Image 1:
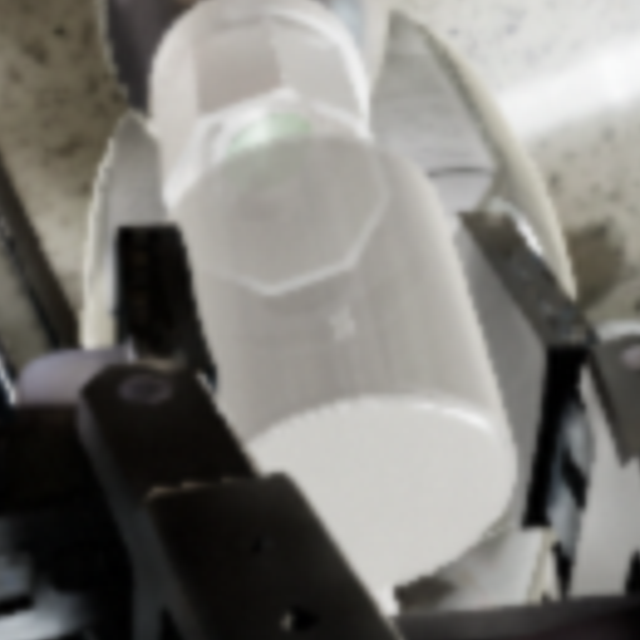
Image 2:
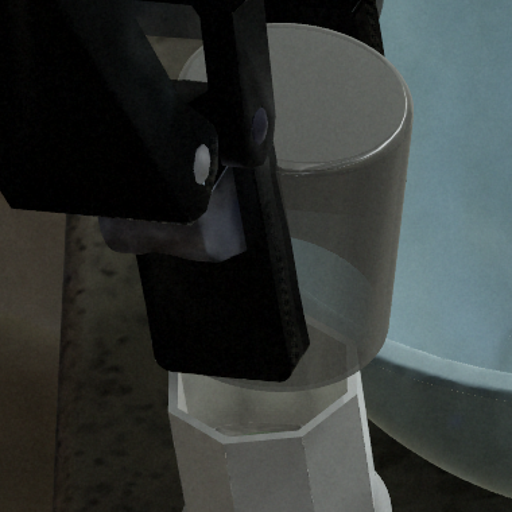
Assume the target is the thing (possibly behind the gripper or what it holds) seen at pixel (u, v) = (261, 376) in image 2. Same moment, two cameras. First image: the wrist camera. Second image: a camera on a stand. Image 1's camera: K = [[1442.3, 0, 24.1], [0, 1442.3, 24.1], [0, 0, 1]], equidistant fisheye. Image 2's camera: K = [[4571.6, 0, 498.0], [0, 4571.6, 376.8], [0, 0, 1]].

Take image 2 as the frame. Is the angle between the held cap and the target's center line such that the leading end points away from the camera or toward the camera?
Away
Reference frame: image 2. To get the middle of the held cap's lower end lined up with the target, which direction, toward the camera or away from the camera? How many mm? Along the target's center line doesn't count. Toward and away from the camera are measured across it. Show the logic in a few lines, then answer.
Image 2: leading end at (268, 309), target at (261, 376)
Image 1: leading end at (302, 250), target at (277, 194)
Let g be the gap along the axis, d the offset away from image 2's camera, and s the offset to the right in image 2
s ≈ 2.5 mm
In image 2 it looks 9.6 mm out along the axis: 0.75 g + 0.66 d = 9.6
In image 1 it looks 1.6 mm across the axis (right is positive): 0.97 d + 0.26 s = 1.6
Solving: g = 11.9 mm, d = 1.0 mm
Answer: Toward, 1.0 mm
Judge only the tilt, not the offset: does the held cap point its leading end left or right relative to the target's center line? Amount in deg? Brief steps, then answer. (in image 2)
Leading end at (268, 309)
30 mm back along its center line: (288, 151)
If it were straight, that would be at (242, 150)
The difference has a component of 45.5 px right
At about 7.04 px/mm, that's 45.5 / 7.04 = 6.5 mm
Its tail end leans asin(6.5 / 30) = 13° that way, so its leading end points left
Answer: Left, 13 deg
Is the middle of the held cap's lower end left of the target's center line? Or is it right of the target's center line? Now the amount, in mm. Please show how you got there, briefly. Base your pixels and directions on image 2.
Leading end at (268, 309), target at (261, 376)
Gap along the axis ≈ 11.9 mm
Pushed straight on, it lands at (277, 369)
Its miss has a component of 17.1 px right
Scale that way ≈ 6.76 px/mm
Offset = 17.1 / 6.76 = 2.5 mm
Answer: Right, 2.5 mm
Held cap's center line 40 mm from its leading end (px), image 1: (360, 499)
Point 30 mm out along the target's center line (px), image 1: (300, 313)
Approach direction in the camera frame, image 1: [0.07, -0.33, 0.94]
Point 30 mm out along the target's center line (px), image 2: (236, 222)
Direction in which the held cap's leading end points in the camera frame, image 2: [-0.13, 0.74, 0.66]
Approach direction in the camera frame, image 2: [0.09, 0.74, 0.67]
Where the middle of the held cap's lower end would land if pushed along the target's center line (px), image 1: (293, 206)
